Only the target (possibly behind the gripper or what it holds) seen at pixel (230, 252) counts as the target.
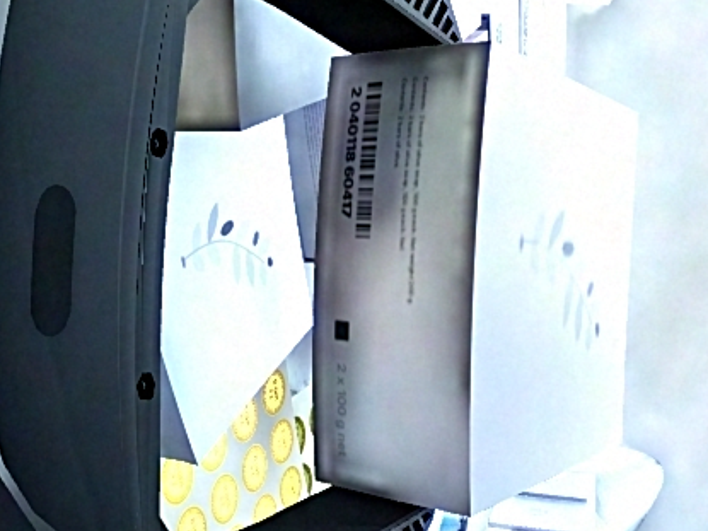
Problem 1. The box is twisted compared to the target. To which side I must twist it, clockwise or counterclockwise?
Counterclockwise

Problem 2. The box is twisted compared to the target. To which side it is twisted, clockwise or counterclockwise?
Clockwise

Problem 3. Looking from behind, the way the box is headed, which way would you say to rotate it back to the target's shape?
Counterclockwise.

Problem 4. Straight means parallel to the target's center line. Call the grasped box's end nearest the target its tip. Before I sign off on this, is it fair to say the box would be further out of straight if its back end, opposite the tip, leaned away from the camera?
No

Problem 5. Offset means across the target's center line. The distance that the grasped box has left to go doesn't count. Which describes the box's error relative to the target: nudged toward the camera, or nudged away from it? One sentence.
It's nudged toward the camera.
